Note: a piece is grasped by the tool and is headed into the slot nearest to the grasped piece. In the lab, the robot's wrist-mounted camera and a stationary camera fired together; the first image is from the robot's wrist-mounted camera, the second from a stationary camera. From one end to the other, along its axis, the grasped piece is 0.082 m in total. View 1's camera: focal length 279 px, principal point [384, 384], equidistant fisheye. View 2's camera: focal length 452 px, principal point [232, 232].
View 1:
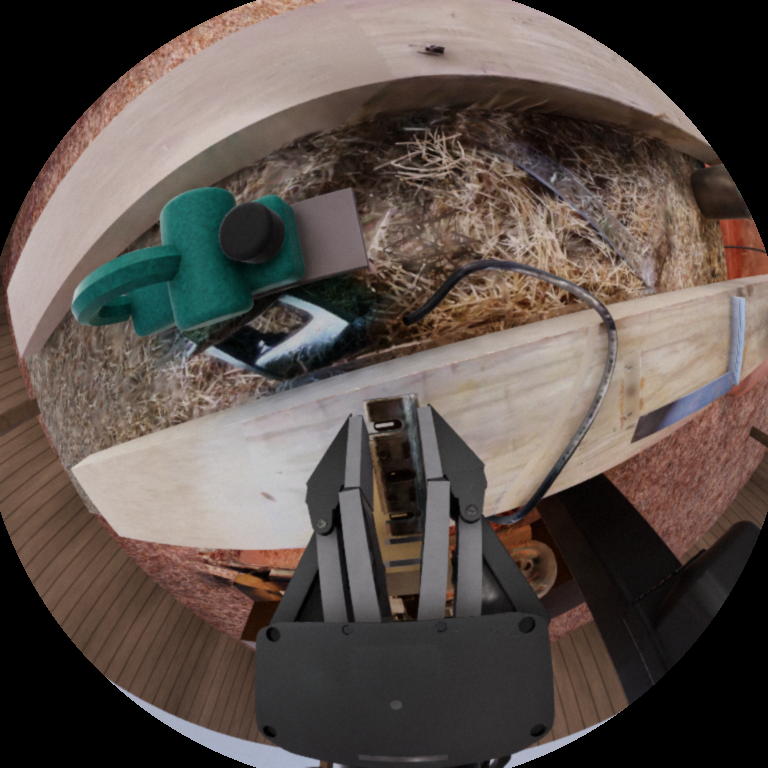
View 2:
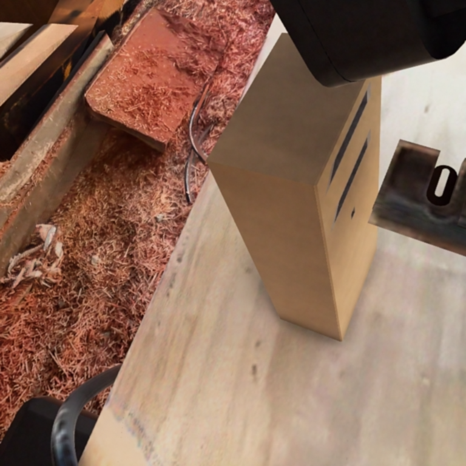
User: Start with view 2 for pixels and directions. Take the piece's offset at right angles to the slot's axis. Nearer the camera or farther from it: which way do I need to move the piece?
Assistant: Farther from it.
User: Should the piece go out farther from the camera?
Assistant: Yes
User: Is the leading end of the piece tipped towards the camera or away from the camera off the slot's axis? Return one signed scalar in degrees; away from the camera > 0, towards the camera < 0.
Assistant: -8.1
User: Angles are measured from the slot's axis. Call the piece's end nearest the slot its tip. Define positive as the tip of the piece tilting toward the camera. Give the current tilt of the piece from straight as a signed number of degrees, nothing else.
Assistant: 8.1
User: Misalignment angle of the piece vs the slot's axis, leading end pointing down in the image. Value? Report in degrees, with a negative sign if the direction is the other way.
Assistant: -5.8
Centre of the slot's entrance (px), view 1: [412, 539]
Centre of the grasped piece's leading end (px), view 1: [411, 533]
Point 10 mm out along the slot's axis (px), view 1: [410, 528]
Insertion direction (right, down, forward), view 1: [0.15, 0.94, 0.30]
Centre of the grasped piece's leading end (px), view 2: [383, 179]
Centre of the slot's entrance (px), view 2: [351, 179]
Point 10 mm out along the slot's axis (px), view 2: [387, 187]
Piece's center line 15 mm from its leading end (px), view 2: [442, 198]
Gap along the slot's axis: 8.8 mm
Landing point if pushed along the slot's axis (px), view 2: [350, 172]
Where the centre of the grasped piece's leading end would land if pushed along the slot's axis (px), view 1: [412, 543]
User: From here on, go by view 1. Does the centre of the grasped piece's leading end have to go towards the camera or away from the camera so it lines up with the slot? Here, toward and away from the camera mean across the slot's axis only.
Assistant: Away
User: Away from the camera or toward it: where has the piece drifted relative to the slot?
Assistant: Toward it
